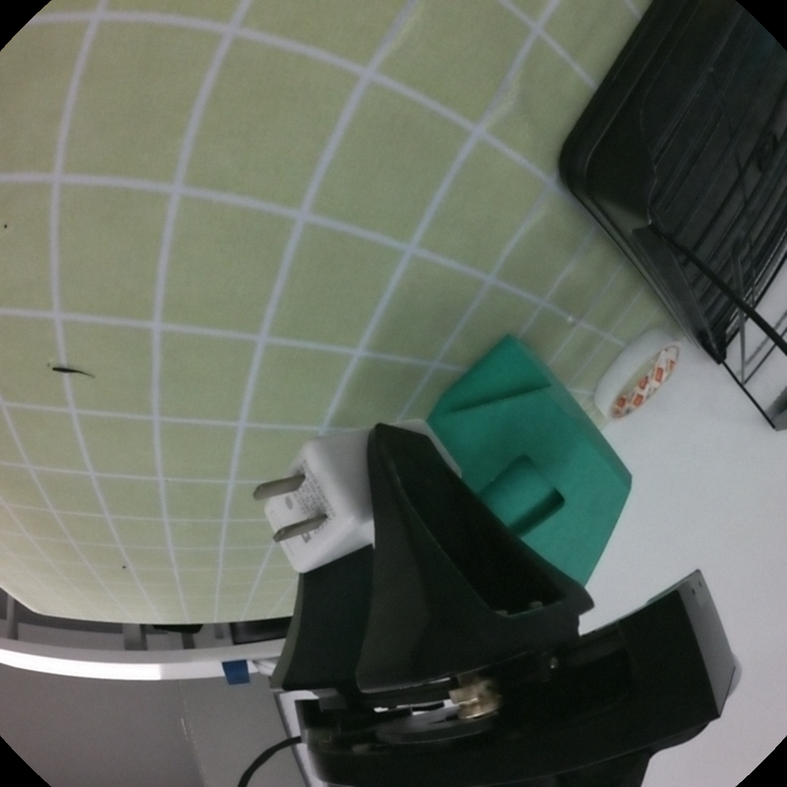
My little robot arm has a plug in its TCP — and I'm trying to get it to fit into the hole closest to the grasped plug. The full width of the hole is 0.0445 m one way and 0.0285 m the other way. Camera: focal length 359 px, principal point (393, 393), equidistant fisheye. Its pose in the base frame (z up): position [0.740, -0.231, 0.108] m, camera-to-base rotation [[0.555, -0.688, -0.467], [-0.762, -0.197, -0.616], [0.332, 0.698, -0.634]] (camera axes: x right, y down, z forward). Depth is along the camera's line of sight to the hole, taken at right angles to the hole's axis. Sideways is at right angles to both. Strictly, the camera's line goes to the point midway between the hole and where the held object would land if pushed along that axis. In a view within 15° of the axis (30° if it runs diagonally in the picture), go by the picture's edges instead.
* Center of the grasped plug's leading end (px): (412, 476)
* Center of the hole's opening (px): (509, 507)
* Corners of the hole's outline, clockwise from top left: (456, 510), (523, 450), (568, 503), (494, 556)
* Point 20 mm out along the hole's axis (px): (490, 526)
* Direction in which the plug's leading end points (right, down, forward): [0.66, -0.05, 0.75]
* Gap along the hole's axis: 28 mm
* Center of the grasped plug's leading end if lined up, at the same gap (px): (482, 534)
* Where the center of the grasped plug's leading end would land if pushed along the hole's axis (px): (447, 459)
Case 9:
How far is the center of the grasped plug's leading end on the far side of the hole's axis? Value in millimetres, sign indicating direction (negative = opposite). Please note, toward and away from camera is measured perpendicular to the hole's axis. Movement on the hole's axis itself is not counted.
12
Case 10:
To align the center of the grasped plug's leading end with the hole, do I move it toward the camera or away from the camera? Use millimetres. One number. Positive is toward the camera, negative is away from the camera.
12
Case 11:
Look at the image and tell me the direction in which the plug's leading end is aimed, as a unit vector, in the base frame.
[0.05, -0.95, -0.30]
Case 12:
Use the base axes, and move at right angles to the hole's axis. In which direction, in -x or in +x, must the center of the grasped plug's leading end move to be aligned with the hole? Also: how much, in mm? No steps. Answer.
+x, 9 mm
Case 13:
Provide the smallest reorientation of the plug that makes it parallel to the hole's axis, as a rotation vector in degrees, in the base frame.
[4, 0, 0]
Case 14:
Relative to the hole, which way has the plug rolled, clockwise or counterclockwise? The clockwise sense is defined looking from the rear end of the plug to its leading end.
Clockwise
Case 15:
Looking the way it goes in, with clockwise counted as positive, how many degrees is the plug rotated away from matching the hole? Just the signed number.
+2
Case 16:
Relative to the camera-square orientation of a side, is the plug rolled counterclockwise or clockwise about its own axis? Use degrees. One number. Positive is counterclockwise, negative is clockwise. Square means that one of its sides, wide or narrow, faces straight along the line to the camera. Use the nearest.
18
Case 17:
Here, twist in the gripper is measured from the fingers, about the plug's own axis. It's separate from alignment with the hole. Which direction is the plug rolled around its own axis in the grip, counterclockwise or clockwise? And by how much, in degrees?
Clockwise, 1°
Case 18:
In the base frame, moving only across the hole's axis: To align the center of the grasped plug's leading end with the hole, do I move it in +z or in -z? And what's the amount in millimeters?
+z, 32 mm
